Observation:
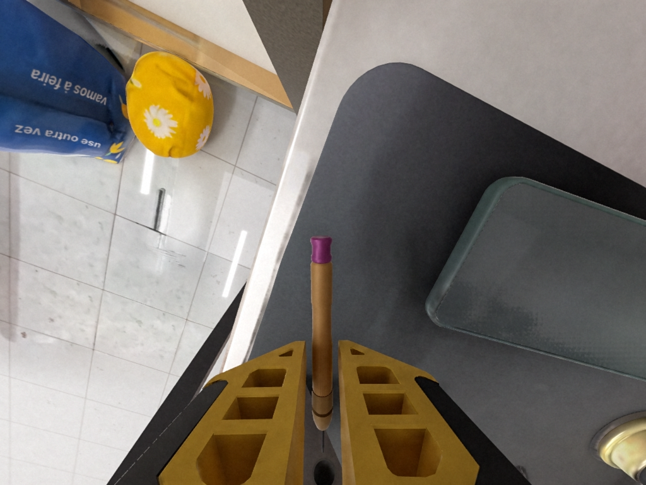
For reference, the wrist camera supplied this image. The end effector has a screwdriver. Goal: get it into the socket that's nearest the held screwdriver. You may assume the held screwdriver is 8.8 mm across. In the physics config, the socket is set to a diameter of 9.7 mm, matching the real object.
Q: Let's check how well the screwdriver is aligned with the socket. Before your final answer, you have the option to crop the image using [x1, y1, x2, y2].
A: [250, 365, 370, 485]
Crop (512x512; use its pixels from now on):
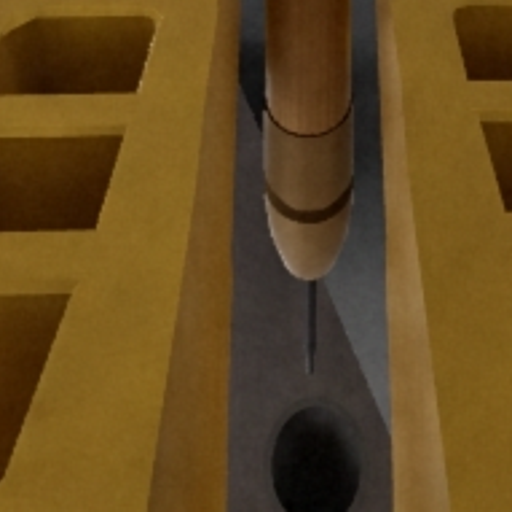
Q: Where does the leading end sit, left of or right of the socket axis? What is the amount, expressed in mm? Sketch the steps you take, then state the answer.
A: Leading end at (310, 371), socket at (316, 464)
Gap along the axis ≈ 14.6 mm
Pushed straight in, it lands at (311, 456)
Its miss has a component of 4.4 px left
Scale that way ≈ 9.21 px/mm
Offset = 4.4 / 9.21 = 0.5 mm
Answer: left, 0.5 mm
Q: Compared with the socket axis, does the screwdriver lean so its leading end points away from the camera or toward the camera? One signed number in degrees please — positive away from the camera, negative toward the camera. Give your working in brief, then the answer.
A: Leading end at (310, 371)
30 mm back along its center line: (308, 124)
If it were straight, that would be at (306, 166)
The difference has a component of 44.9 px away from the camera
At about 10.72 px/mm, that's 44.9 / 10.72 = 4.2 mm
Its rear end leans asin(4.2 / 30) = 8° that way, so its leading end points toward the camera
Answer: -8
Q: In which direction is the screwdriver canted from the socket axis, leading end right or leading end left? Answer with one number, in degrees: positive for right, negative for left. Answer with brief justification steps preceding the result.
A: Leading end at (310, 371)
30 mm back along its center line: (308, 124)
If it were straight, that would be at (306, 166)
The difference has a component of 2.2 px right
At about 10.49 px/mm, that's 2.2 / 10.49 = 0.2 mm
Its rear end leans asin(0.2 / 30) = 0° that way
Answer: 0
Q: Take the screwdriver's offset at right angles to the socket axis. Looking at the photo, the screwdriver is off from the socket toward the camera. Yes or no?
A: No
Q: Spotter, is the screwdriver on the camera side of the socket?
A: No
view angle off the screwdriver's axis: 35°
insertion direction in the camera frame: [0.01, 0.95, 0.32]
